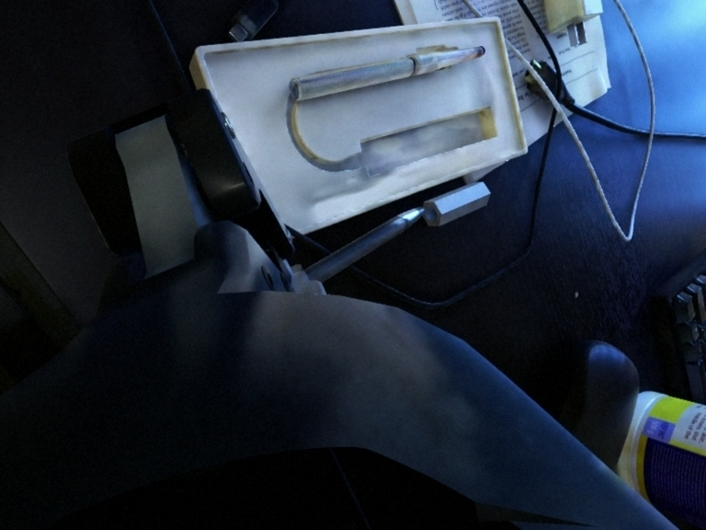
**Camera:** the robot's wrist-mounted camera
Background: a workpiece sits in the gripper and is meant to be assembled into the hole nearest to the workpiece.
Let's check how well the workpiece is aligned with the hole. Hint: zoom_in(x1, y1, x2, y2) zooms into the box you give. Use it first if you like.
zoom_in(360, 160, 460, 260)
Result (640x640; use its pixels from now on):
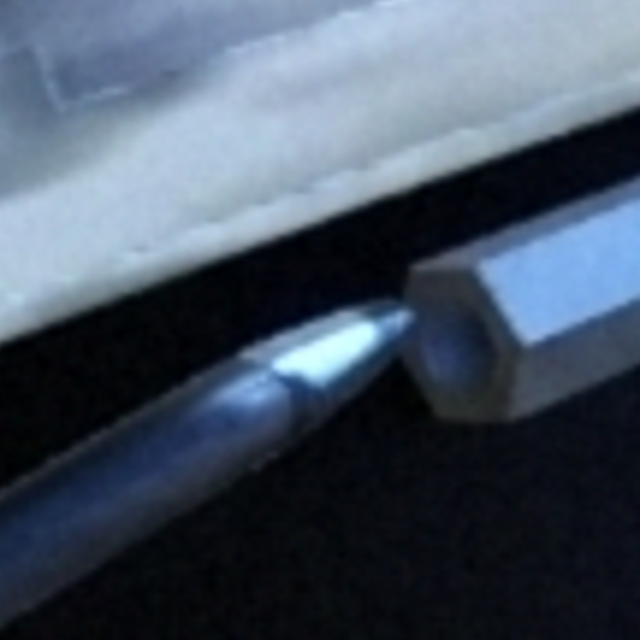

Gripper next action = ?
Swing the workpiece's back end 6 deg toward the top of the picture and 9 deg to the far side, pivoting on its leading end. Move the workpiece 4.3 mm toward the bottom of the picture and 0.9 mm to the near side. Then guide it straight in.

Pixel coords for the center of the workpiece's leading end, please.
(396, 319)

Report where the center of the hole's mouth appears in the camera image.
(456, 345)

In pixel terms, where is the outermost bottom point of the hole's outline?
(476, 394)

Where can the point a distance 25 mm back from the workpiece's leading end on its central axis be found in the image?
(228, 420)

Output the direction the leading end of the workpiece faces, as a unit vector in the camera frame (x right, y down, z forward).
[0.68, -0.43, 0.60]

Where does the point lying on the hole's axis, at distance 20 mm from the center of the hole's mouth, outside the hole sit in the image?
(295, 412)

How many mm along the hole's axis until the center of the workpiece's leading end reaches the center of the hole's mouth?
4.6 mm

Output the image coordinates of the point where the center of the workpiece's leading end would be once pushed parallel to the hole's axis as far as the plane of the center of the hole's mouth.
(432, 305)

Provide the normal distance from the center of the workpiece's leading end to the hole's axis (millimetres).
4.4
